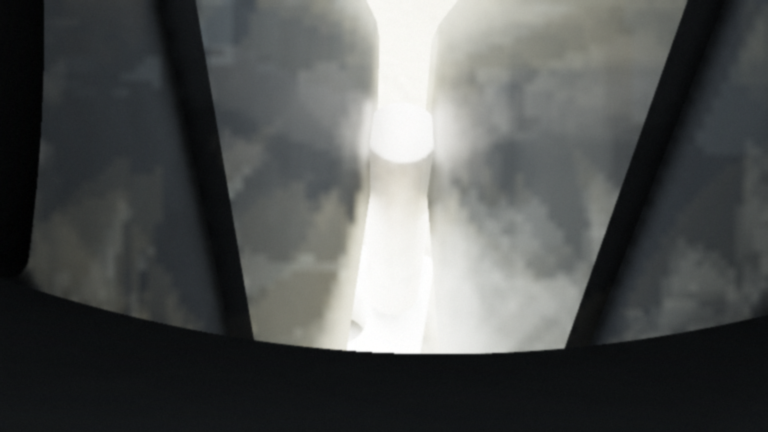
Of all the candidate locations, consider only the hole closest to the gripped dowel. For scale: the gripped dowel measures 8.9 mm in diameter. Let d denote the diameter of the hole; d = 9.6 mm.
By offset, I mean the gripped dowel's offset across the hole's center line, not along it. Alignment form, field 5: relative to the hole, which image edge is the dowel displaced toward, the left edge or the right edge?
Right edge

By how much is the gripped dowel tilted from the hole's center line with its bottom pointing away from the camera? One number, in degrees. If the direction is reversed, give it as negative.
-1

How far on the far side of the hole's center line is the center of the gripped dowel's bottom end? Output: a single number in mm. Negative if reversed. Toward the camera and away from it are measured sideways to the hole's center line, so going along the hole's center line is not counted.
2.8

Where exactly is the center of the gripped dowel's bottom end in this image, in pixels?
(392,291)

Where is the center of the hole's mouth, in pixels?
(338,314)

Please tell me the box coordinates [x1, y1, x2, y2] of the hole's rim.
[308, 287, 368, 343]

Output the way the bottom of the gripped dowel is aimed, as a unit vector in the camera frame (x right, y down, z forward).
[-0.01, 0.48, 0.88]

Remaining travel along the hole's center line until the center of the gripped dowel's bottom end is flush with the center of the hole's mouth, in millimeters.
3.6 mm

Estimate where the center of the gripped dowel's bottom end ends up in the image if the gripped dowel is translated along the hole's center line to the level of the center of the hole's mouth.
(392,299)

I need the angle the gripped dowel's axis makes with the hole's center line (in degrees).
1°
